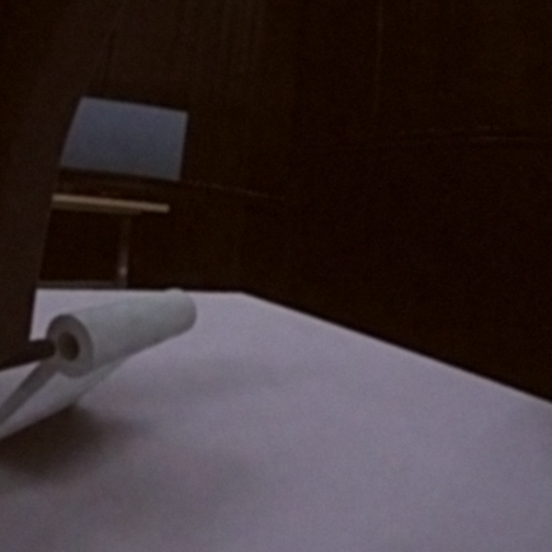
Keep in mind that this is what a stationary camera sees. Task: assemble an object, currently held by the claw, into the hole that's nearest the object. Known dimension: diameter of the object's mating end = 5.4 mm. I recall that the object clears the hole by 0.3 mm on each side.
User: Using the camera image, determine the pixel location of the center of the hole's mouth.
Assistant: (68,346)
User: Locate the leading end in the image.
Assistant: (53,347)
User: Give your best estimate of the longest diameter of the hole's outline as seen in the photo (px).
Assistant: 30
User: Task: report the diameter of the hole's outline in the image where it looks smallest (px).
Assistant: 21
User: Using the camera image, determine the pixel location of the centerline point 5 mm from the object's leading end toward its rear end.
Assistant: (33,351)
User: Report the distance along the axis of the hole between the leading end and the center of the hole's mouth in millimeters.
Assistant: 4.0 mm
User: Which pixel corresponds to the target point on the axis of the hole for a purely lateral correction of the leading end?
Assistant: (54,351)
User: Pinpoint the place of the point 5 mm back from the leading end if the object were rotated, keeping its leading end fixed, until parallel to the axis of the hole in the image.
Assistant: (35,353)
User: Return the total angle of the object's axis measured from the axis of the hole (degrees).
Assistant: 6.0
